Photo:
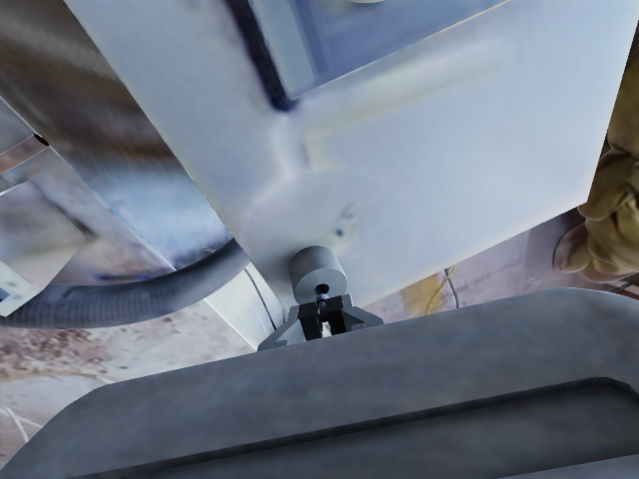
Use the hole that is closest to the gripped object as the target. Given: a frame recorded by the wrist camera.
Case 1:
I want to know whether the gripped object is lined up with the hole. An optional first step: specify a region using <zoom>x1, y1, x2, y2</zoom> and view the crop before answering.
<zoom>280, 240, 380, 340</zoom>
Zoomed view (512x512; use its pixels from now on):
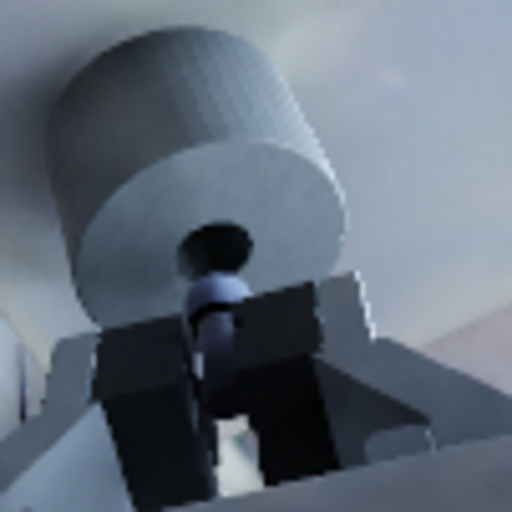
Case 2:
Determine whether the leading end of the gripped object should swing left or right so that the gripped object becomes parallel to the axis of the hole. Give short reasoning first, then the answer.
Leading end at (217, 300)
10 mm back along its center line: (222, 359)
If it were straight, that would be at (240, 363)
The difference has a component of 15.4 px left
At about 8.96 px/mm, that's 15.4 / 8.96 = 1.7 mm
Its rear end leans asin(1.7 / 10) = 10° that way, so its leading end points right
Final answer: Left
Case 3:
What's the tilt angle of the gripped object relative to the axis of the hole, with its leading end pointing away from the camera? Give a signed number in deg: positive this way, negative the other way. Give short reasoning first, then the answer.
Leading end at (217, 300)
10 mm back along its center line: (222, 359)
If it were straight, that would be at (240, 363)
The difference has a component of 9.0 px towards the camera
At about 6.03 px/mm, that's 9.0 / 6.03 = 1.5 mm
Its rear end leans asin(1.5 / 10) = 9° that way, so its leading end points away from the camera
Final answer: 9
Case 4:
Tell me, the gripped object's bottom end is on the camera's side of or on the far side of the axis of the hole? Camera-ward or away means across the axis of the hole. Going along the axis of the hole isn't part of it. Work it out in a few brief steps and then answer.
Leading end at (217, 300), hole at (213, 253)
Gap along the axis ≈ 4.6 mm
Pushed straight in, it lands at (208, 274)
Its miss has a component of 17.0 px away from the camera
Scale that way ≈ 5.95 px/mm
Offset = 17.0 / 5.95 = 2.9 mm
Final answer: Far side
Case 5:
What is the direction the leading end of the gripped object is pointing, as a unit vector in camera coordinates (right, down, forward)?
[-0.04, -0.45, 0.89]
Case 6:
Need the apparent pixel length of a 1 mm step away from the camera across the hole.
6.0
